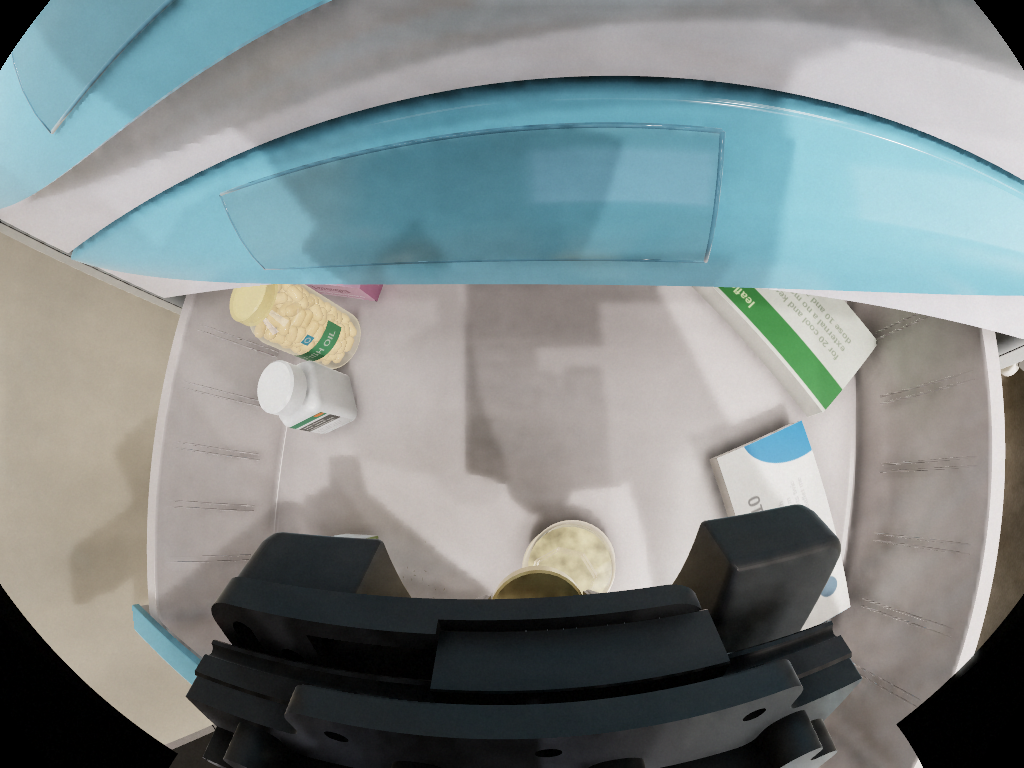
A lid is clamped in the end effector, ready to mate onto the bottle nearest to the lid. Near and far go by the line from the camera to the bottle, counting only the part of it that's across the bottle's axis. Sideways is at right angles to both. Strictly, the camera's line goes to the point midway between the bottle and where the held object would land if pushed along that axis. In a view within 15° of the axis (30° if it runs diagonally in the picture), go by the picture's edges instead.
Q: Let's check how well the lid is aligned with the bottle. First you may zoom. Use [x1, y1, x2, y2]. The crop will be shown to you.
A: [470, 490, 650, 670]
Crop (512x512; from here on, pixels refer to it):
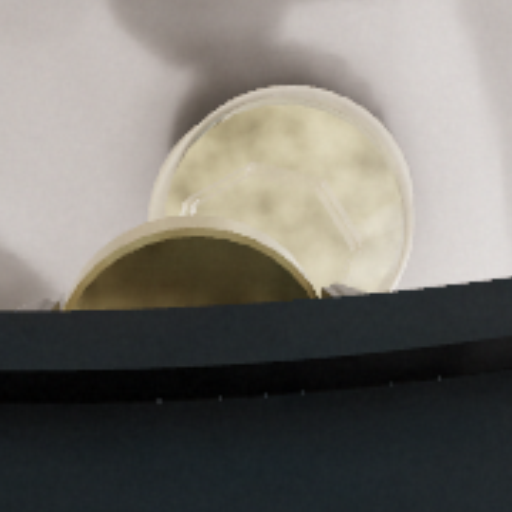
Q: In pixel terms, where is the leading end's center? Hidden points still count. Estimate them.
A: (191, 338)
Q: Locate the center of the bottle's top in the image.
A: (262, 261)
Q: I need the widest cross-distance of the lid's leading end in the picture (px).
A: 263 px
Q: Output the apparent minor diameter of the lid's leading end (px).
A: 238 px
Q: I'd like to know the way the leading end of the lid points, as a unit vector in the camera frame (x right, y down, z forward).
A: [0.03, 0.24, 0.97]
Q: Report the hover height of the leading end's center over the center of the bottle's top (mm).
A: 24.9 mm
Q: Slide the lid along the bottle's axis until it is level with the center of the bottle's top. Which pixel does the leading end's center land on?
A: (219, 290)
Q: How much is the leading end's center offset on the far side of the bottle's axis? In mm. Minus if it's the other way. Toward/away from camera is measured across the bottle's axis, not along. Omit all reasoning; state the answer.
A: 7.7
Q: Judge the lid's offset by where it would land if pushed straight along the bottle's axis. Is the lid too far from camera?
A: Yes
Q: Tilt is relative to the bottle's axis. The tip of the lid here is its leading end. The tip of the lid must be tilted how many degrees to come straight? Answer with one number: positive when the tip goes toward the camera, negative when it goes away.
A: +7°
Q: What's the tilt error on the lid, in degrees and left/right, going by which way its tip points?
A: 10° left
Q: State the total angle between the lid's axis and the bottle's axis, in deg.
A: 12°
